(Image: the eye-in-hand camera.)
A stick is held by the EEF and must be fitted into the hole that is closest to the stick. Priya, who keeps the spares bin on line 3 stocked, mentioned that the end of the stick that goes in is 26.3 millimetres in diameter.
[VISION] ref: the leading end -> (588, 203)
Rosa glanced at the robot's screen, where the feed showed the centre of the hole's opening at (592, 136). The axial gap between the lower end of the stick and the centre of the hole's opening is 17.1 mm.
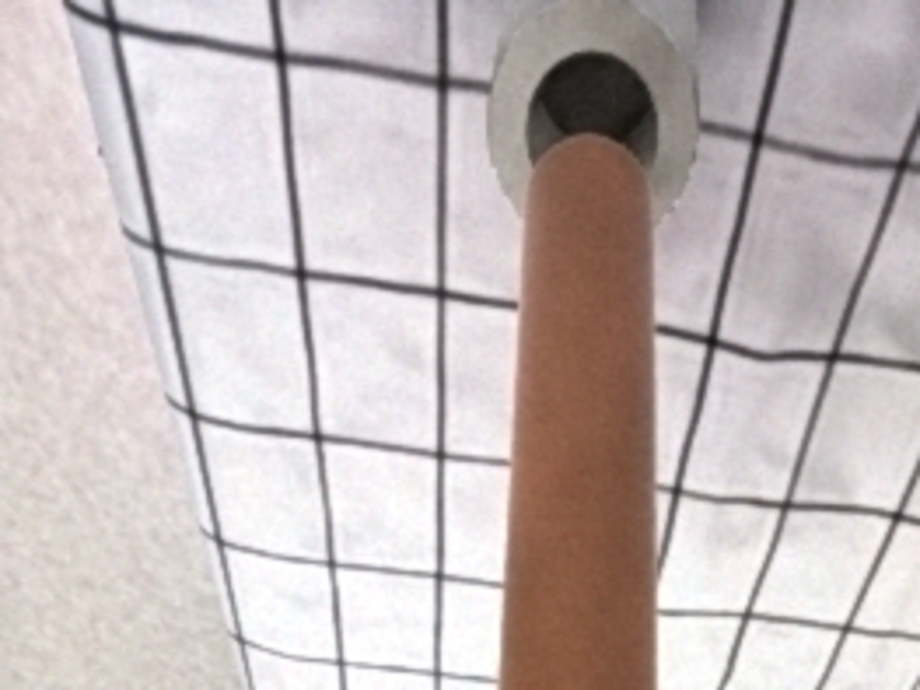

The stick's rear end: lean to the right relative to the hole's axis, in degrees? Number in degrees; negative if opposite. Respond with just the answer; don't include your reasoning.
1
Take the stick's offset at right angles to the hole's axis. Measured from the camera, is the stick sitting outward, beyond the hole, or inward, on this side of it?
Outward
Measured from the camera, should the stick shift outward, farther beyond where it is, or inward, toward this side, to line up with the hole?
Inward
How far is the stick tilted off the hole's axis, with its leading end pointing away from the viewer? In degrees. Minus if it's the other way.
-8
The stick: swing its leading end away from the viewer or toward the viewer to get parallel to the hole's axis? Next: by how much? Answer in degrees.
8° away
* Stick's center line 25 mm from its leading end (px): (585, 291)
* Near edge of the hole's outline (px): (598, 50)
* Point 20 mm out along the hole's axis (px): (588, 187)
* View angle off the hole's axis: 22°
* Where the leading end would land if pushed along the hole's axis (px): (591, 159)
